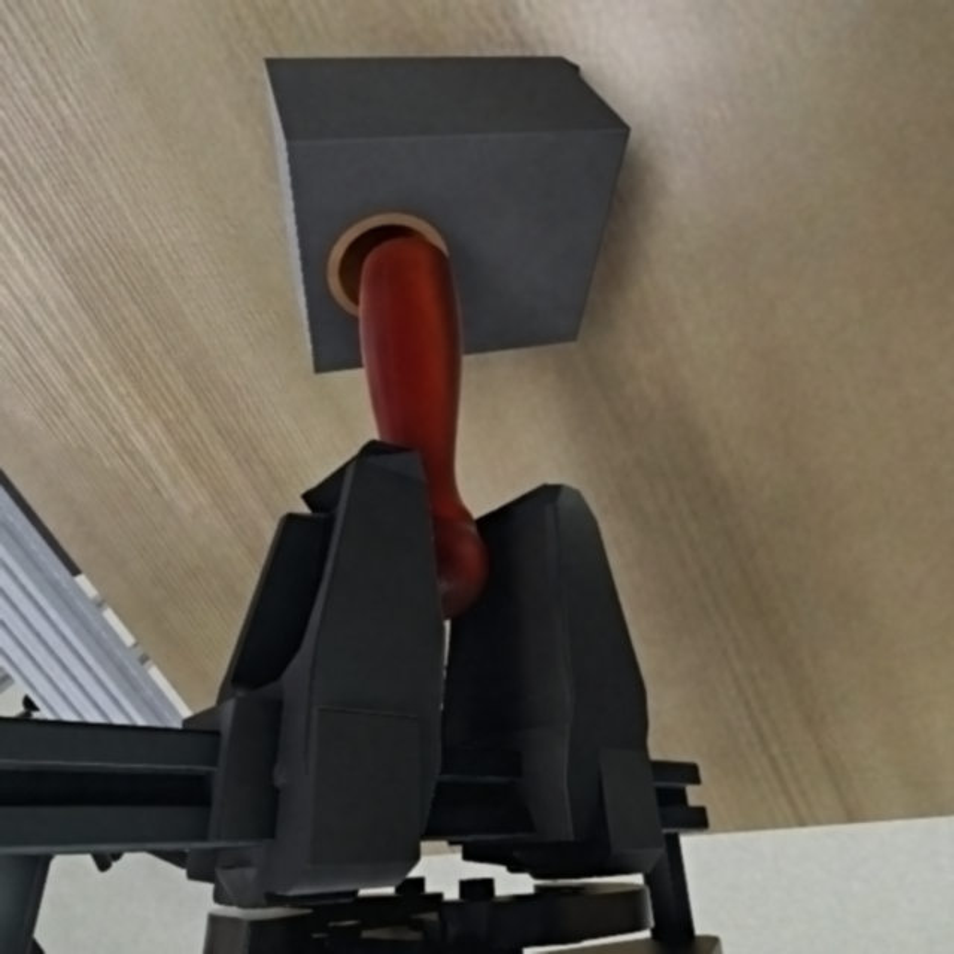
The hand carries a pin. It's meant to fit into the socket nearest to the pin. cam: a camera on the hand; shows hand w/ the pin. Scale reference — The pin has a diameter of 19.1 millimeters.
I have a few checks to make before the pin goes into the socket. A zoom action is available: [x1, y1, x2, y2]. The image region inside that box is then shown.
[200, 110, 650, 560]
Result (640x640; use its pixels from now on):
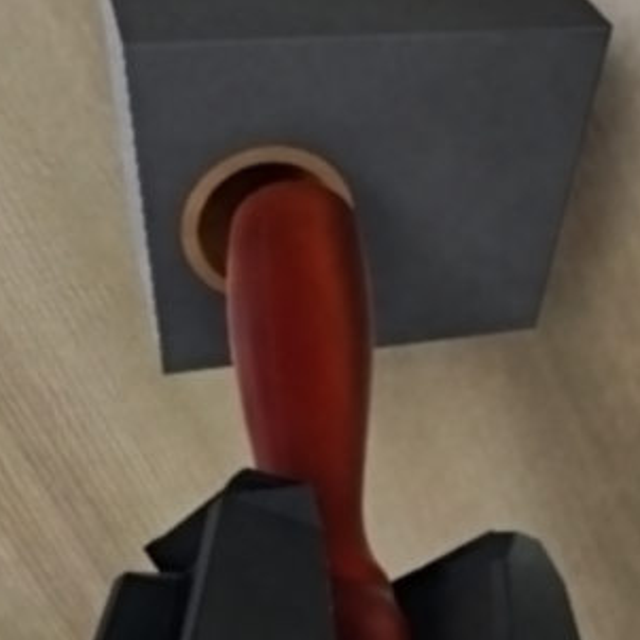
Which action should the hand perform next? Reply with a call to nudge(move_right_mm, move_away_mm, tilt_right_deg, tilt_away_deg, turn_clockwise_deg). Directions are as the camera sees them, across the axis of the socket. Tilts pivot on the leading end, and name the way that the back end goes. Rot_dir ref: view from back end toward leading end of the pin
nudge(-3.4, 3.3, 12, -5, 0)
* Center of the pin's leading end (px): (295, 230)
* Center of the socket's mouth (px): (269, 229)
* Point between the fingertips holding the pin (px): (332, 545)
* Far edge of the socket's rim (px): (291, 283)
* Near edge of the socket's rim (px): (245, 167)
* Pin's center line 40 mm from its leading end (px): (310, 464)
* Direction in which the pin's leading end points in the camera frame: [-0.10, -0.85, 0.52]
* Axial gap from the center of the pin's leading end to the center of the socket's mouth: 7.1 mm
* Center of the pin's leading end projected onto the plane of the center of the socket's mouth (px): (284, 202)
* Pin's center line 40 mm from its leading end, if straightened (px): (374, 427)
